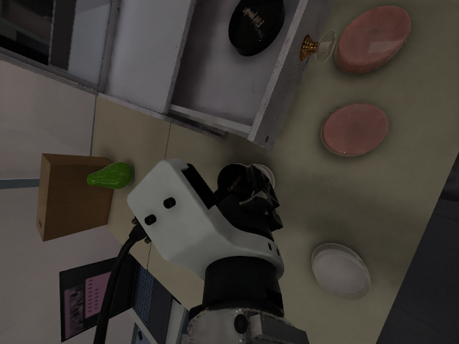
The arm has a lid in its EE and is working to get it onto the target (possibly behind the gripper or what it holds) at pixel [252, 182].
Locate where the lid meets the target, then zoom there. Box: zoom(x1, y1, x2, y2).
zoom(190, 140, 290, 240)
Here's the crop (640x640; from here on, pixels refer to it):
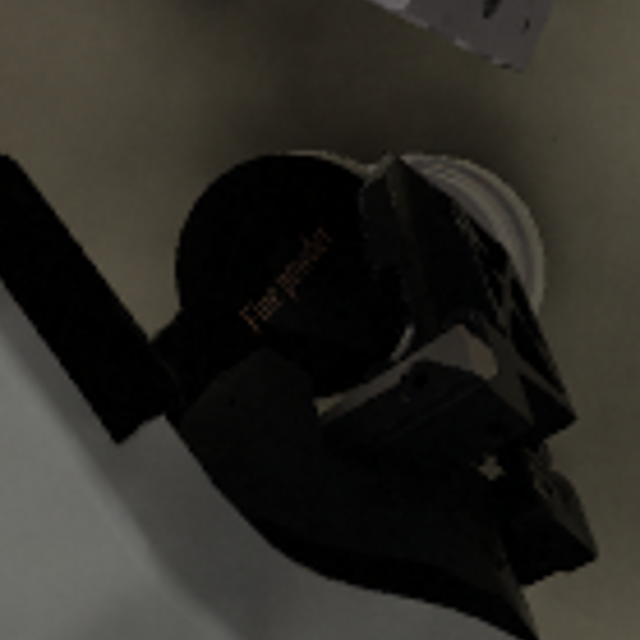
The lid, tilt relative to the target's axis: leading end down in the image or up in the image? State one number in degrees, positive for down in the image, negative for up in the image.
-7
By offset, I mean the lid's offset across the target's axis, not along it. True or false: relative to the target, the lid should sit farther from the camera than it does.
False
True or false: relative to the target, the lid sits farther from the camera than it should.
True
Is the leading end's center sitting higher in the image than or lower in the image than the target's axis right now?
higher
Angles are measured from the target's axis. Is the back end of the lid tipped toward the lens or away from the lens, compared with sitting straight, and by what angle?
Toward the lens, 6°
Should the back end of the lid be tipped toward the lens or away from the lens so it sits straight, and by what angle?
Away from the lens, 6°
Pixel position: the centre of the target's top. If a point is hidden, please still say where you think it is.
(399, 273)
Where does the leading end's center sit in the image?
(305, 269)
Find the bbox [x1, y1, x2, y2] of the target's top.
[297, 161, 513, 384]
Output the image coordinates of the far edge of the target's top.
(299, 292)
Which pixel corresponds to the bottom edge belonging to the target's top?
(423, 385)
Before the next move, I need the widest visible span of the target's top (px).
225 px
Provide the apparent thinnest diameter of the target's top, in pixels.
211 px
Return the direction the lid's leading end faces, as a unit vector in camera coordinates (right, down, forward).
[0.36, -0.10, 0.93]
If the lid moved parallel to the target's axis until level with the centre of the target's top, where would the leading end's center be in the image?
(316, 267)
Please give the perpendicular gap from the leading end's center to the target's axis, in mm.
19.3 mm
